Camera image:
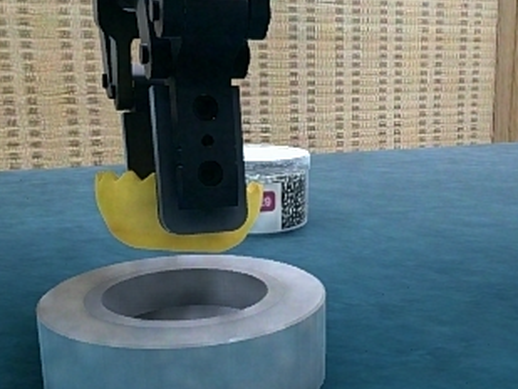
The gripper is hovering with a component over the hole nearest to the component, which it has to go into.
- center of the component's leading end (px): [177, 249]
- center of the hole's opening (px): [186, 291]
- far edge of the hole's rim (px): [184, 268]
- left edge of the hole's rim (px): [100, 297]
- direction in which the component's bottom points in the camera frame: [-0.06, 1.00, 0.00]
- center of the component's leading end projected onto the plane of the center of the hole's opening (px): [179, 285]

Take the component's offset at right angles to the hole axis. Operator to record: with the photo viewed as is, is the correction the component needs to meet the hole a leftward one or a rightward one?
Rightward

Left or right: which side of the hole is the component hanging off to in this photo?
left

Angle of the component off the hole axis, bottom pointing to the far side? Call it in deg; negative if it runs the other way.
-13

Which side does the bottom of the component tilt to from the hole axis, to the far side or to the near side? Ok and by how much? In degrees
near side, 13 degrees

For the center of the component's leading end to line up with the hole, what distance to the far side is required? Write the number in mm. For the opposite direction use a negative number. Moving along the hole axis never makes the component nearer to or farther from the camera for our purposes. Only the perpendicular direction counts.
-7

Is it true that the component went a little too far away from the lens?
Yes

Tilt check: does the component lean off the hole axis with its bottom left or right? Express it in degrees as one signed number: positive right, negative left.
-6

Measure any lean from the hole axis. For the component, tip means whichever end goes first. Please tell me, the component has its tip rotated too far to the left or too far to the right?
Too far to the left.
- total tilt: 15 degrees
